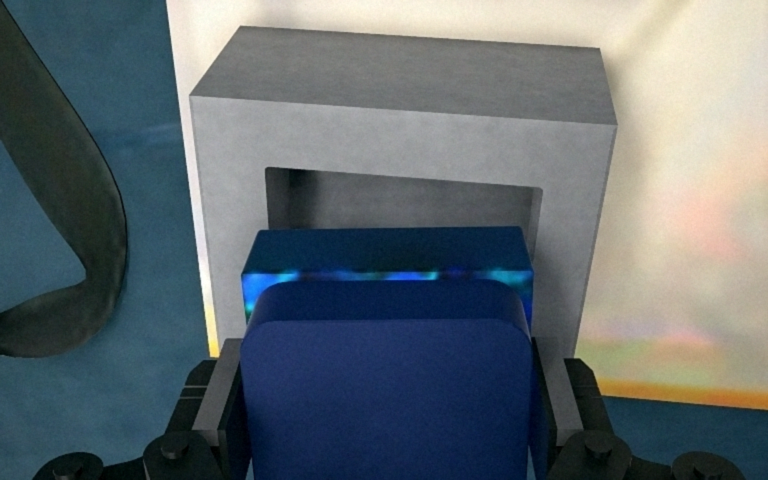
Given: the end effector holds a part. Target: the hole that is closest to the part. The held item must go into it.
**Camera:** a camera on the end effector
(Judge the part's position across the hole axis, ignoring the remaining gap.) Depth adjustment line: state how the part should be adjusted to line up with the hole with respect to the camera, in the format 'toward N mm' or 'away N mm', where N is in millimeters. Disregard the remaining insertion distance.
toward 10.4 mm
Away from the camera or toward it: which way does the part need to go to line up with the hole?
toward
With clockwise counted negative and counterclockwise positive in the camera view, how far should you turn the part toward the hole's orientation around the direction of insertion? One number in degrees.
-3°
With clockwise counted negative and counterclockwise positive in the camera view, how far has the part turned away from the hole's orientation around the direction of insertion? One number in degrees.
+3°
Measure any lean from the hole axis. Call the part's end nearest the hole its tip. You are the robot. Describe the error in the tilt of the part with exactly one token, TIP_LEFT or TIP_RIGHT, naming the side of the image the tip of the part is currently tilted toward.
TIP_LEFT
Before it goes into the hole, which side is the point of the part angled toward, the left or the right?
It's angled toward the left.
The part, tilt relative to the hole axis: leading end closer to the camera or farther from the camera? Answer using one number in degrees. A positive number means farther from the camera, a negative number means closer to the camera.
9
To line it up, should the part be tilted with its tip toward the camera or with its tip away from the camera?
Tilt it 9° with its tip toward the camera.
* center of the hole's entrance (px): (398,288)
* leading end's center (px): (392,339)
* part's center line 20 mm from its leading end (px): (390,384)
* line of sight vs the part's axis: 32°
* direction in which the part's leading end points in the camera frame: [0.03, -0.42, 0.91]
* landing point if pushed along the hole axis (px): (395,320)
